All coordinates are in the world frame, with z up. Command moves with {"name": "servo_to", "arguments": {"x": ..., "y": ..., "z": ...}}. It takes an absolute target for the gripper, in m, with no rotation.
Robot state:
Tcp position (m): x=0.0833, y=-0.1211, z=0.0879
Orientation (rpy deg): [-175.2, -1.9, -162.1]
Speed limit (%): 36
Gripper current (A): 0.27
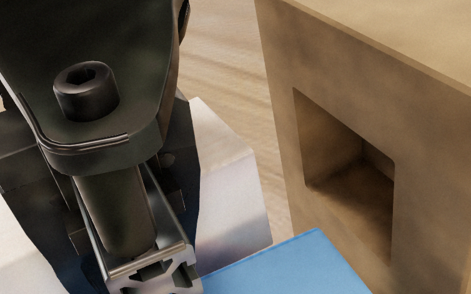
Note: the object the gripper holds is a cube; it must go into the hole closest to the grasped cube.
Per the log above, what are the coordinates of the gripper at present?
x=0.0833, y=-0.1211, z=0.0879
